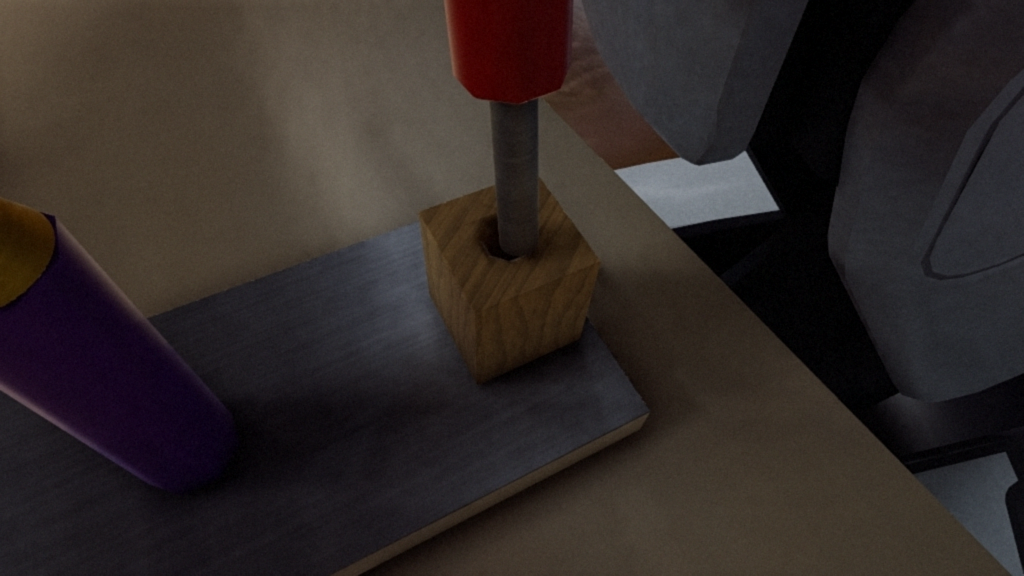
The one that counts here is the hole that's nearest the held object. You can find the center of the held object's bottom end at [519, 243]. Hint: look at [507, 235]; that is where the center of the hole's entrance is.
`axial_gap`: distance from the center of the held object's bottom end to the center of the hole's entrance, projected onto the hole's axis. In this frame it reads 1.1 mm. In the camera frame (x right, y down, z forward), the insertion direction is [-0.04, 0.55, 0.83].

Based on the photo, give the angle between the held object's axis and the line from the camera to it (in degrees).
44°
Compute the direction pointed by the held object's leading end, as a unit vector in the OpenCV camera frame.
[0.04, 0.64, 0.77]
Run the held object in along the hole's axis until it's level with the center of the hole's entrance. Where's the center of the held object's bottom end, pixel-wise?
[519, 246]
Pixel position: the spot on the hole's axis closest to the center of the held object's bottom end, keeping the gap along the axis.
[507, 232]
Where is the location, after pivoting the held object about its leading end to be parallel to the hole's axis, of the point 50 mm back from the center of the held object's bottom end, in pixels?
[535, 35]
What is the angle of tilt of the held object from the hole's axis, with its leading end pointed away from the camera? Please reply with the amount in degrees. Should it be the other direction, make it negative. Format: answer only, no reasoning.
-6
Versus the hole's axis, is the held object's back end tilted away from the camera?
Yes
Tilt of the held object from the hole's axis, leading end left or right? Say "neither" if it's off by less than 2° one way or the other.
Right
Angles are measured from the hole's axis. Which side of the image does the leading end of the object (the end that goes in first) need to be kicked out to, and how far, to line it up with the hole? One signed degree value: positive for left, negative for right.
5°
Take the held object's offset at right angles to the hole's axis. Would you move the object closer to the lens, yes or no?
No
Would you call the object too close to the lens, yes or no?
Yes
